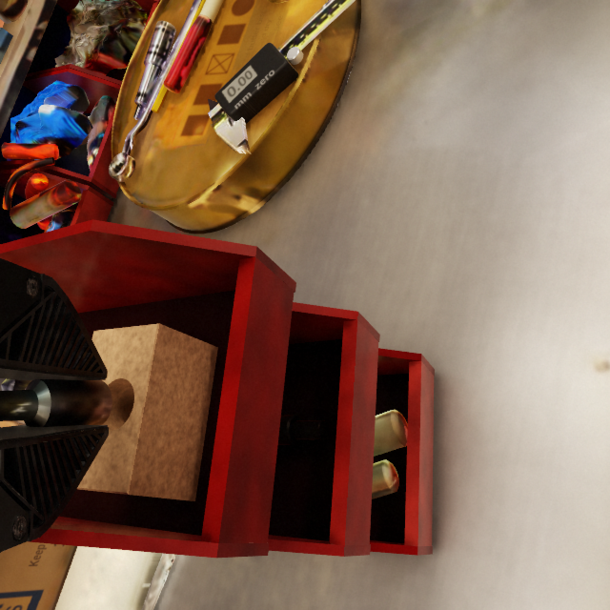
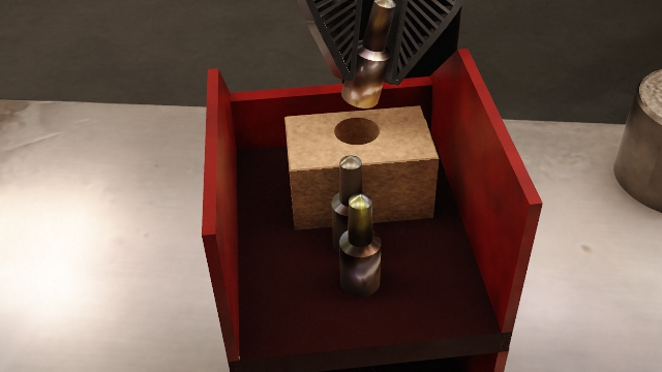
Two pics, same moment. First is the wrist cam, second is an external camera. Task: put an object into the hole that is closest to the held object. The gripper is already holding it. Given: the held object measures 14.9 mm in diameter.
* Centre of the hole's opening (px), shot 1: (115, 404)
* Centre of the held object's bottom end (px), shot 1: (97, 402)
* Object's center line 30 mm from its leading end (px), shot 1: (9, 405)
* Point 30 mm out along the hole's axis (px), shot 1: (39, 385)
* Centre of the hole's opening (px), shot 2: (356, 130)
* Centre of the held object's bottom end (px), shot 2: (359, 97)
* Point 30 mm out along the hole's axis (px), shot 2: (356, 67)
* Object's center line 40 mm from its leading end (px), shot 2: (384, 6)
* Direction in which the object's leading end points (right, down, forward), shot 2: [-0.19, 0.74, 0.64]
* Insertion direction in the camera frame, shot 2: [0.03, 0.75, 0.66]
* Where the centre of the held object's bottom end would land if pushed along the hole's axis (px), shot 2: (359, 121)
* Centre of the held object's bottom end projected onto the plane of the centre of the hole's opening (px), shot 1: (126, 409)
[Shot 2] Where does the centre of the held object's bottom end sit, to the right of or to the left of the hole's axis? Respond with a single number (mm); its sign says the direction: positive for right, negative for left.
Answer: 1
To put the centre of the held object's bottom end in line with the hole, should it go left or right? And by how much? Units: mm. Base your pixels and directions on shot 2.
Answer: Left, 1 mm
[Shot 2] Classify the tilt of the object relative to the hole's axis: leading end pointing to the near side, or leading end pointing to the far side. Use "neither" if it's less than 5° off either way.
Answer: neither
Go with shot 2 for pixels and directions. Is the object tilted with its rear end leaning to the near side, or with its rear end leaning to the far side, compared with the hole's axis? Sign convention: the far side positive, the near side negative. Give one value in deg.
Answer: 1
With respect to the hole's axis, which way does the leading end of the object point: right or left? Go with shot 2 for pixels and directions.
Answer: Left
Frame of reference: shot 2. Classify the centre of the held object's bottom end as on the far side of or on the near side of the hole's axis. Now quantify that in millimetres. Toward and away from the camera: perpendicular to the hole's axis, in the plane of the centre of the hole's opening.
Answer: Far side, 6 mm
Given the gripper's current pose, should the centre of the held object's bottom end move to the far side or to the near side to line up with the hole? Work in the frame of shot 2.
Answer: Near side
